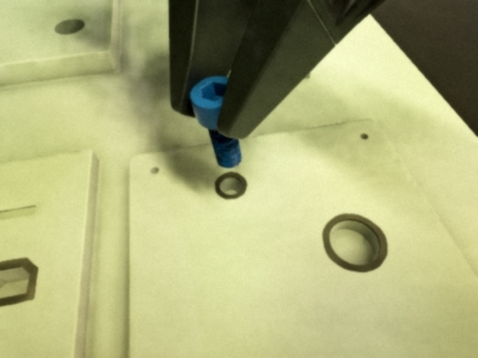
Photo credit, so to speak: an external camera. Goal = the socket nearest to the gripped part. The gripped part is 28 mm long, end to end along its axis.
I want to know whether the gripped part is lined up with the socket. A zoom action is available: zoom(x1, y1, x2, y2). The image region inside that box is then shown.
zoom(160, 100, 310, 250)
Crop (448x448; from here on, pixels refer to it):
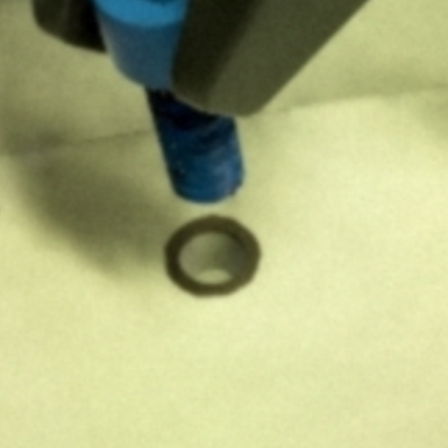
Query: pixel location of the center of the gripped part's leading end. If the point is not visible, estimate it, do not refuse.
(207, 177)
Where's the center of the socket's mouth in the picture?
(212, 255)
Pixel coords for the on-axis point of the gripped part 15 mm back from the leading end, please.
(185, 81)
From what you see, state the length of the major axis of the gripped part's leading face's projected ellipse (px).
75
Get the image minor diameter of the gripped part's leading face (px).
57
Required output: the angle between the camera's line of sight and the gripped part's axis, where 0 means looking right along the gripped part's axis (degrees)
40
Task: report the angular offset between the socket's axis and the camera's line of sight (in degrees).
35
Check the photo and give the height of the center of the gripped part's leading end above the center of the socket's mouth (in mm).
20.6
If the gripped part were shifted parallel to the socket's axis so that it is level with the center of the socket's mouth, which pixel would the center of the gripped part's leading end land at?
(213, 280)
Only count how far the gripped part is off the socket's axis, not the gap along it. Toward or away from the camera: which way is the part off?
Toward the camera
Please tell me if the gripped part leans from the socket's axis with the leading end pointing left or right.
right
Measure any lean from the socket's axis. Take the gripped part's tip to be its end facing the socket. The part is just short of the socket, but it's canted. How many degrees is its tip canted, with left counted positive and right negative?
-6°
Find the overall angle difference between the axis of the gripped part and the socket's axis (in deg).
6
